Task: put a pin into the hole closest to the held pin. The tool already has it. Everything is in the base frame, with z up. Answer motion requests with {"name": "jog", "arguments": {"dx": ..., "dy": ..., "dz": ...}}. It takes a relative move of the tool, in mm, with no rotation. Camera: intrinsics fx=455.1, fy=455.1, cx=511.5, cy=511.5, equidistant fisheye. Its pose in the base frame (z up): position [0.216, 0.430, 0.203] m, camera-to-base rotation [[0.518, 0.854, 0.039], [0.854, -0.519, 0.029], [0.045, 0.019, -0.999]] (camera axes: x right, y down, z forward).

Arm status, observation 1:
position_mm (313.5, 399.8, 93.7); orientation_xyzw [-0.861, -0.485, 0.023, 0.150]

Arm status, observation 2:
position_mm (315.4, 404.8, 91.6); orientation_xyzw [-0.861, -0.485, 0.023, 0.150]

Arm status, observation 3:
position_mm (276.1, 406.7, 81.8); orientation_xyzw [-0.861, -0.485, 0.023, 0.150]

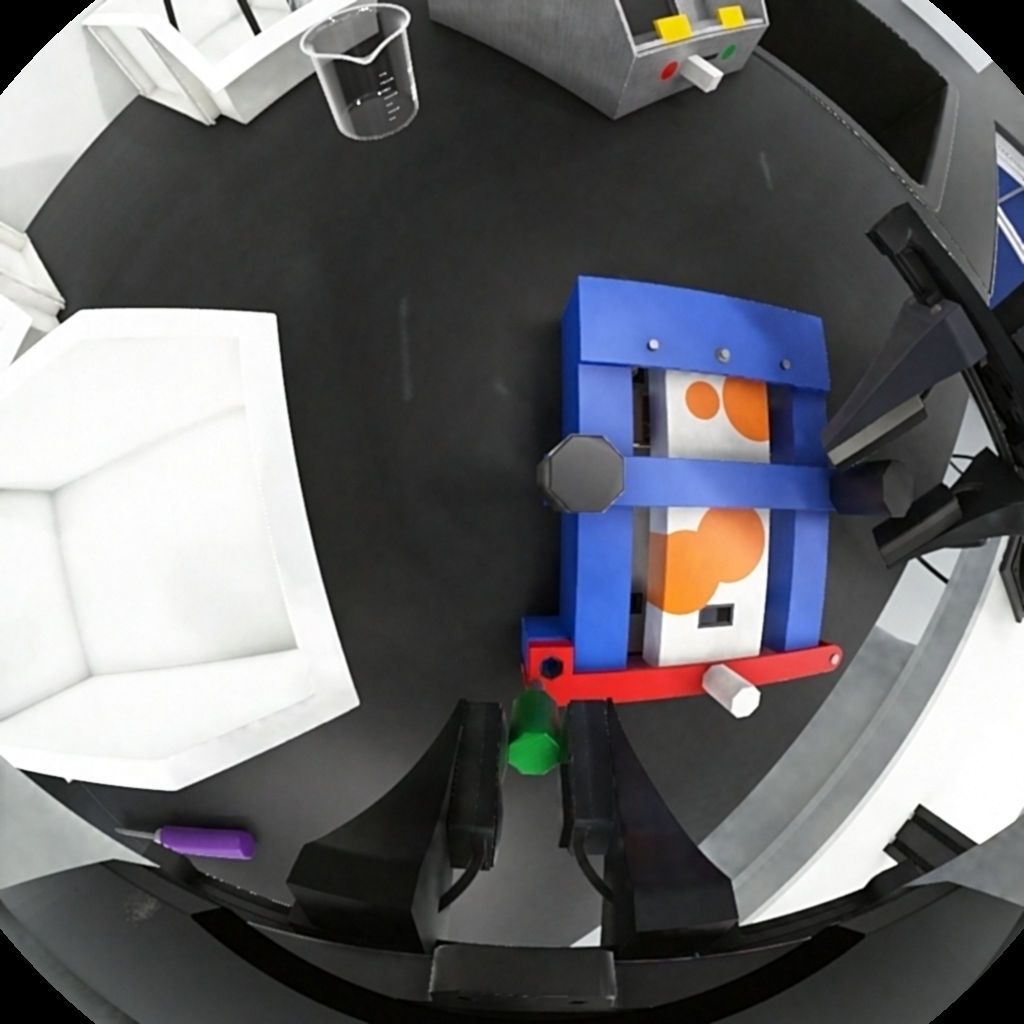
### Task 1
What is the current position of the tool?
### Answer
(276.1, 406.7, 81.8)
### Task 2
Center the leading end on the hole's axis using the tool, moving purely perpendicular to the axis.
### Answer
{"name": "jog", "arguments": {"dx": -1.2, "dy": 7.4, "dz": 0.0}}
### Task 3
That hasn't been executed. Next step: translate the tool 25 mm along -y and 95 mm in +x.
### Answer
{"name": "jog", "arguments": {"dx": 95.0, "dy": -25.0, "dz": 0.0}}
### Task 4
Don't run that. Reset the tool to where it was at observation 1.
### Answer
{"name": "jog", "arguments": {"dx": 37.4, "dy": -6.9, "dz": 11.9}}
